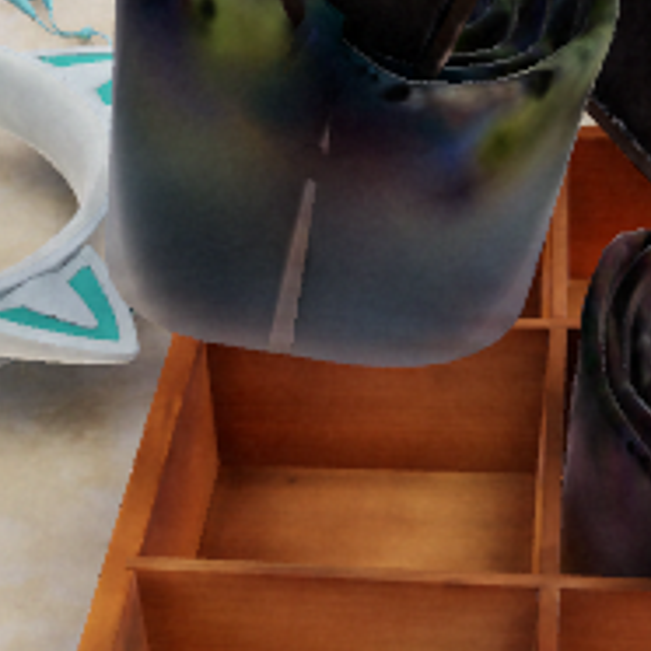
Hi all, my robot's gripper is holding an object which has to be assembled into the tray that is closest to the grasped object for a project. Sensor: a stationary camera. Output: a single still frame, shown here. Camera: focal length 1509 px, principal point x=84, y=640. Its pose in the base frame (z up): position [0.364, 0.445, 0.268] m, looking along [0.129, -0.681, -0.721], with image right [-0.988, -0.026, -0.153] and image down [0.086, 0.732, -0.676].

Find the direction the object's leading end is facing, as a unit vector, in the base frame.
[0.18, -0.09, -0.98]
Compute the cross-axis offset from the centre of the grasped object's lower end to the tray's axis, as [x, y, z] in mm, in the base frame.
[-4.9, -0.2, 0.0]
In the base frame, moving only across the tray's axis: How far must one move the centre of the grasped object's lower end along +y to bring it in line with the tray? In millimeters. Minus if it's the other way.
-0.2
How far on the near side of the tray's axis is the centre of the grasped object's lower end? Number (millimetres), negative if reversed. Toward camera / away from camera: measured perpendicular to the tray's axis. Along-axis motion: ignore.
0.5
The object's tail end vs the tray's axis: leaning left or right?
right
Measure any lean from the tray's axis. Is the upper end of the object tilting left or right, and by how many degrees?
Right, 11 degrees
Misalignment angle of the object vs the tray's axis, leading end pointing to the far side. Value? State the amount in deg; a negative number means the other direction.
4
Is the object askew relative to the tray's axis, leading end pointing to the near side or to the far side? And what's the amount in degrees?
4 deg to the far side
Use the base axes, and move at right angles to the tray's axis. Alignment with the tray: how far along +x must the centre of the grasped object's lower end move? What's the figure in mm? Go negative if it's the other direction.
-4.9
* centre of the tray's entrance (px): x=353, y=438
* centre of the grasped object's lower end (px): x=321, y=230
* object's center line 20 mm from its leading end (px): x=337, y=140
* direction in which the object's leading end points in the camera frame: [-0.02, 0.62, 0.79]
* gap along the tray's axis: 53.3 mm
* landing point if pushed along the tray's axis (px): x=330, y=440
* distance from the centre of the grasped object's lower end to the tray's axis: 4.9 mm
